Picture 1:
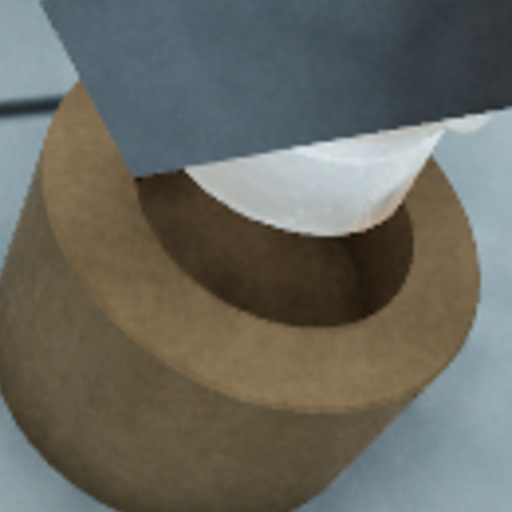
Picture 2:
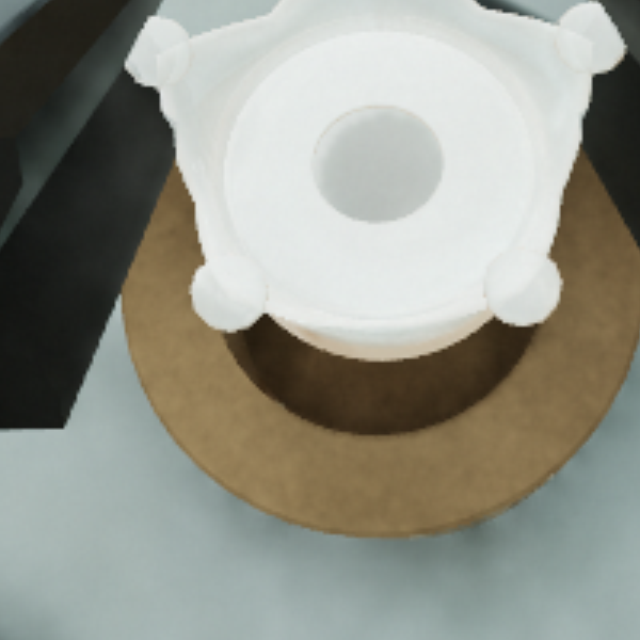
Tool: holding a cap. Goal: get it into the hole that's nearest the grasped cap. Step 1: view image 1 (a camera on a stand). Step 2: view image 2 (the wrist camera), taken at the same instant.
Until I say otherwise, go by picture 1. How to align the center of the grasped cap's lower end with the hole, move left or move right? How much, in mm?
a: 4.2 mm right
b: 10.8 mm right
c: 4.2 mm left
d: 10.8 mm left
a

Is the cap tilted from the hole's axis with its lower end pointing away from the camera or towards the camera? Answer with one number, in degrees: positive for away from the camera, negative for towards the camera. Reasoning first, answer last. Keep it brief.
If it were straight, the cap would be seen about 49° from end-on
It's seen about 53° from end-on
Its top leans 53 - 49 = 4° away from the camera, so its lower end points towards the camera
So: -4

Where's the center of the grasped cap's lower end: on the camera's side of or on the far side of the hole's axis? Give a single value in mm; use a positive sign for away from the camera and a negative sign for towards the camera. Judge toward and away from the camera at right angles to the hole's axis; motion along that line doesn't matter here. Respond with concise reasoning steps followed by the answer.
Picture 1: lower end at (286, 137), hole at (282, 199)
Picture 2: lower end at (381, 210), hole at (376, 263)
Let g be the gap along the axis, d the offset away from picture 1's camera, and s the offset to the right in picture 1
s ≈ -4.2 mm
In picture 1 it looks 8.1 mm out along the axis: 0.72 g + 0.7 d + 0.01 s = 8.1
In picture 2 it looks 3.0 mm across the axis (right is positive): 0.96 d - 0.28 s = 3.0
Solving: g = 9.5 mm, d = 1.9 mm
So: 1.9

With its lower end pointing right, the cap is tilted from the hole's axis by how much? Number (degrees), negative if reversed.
5
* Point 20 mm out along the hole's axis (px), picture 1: (337, 111)
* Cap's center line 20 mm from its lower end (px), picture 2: (375, 144)
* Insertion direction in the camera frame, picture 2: [0.11, 0.27, 0.96]
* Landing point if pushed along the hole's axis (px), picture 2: (388, 231)
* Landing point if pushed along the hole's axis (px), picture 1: (263, 177)
